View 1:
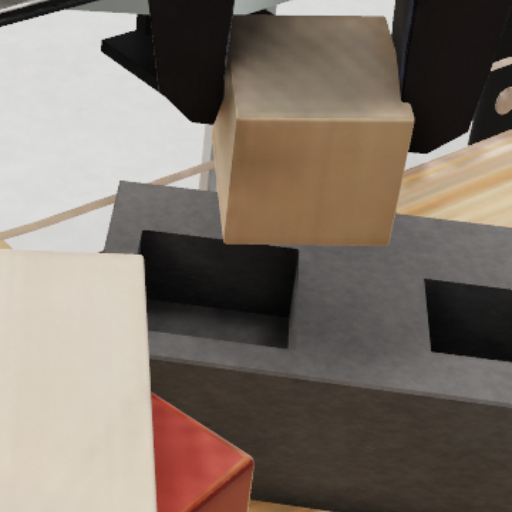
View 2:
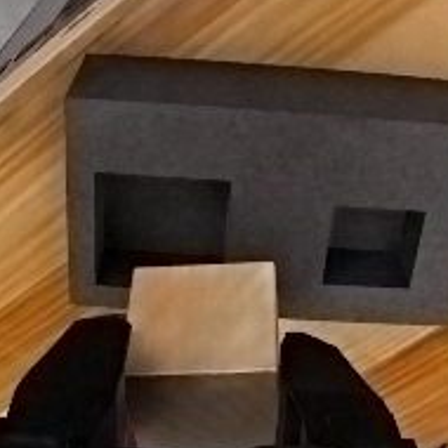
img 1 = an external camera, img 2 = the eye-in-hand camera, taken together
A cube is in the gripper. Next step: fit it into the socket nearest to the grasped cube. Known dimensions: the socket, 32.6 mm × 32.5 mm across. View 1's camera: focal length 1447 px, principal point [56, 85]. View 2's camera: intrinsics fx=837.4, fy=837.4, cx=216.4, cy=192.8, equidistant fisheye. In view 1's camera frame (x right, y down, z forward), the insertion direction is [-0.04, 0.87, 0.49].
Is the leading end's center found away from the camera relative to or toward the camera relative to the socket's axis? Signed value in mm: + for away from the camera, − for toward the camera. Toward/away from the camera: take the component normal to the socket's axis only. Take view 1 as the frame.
-2.3
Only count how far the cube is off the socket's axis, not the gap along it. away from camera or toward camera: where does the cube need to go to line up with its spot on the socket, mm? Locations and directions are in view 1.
away from camera, 2.3 mm
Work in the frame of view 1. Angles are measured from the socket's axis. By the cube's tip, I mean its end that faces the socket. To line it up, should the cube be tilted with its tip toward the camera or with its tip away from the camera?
Tilt it 10° with its tip toward the camera.
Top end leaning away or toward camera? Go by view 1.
toward
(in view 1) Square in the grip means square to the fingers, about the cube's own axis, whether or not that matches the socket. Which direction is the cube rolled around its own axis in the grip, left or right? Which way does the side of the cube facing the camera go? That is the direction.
Right
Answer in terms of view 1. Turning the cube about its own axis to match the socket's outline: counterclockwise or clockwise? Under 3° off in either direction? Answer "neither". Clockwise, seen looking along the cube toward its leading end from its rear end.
Clockwise
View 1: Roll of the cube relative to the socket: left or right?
Right
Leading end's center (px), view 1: [296, 190]
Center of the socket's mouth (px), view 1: [214, 286]
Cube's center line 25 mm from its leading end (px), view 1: [311, 84]
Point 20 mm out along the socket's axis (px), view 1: [224, 202]
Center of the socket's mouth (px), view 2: [160, 235]
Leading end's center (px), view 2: [210, 312]
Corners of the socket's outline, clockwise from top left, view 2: [94, 171], [231, 180], [222, 294], [95, 285]
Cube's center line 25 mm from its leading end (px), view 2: [205, 402]
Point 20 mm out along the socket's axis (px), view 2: [154, 282]
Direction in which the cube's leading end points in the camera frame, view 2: [0.03, -0.62, 0.79]
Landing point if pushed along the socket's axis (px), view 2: [212, 248]
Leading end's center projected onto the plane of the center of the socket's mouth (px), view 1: [280, 303]
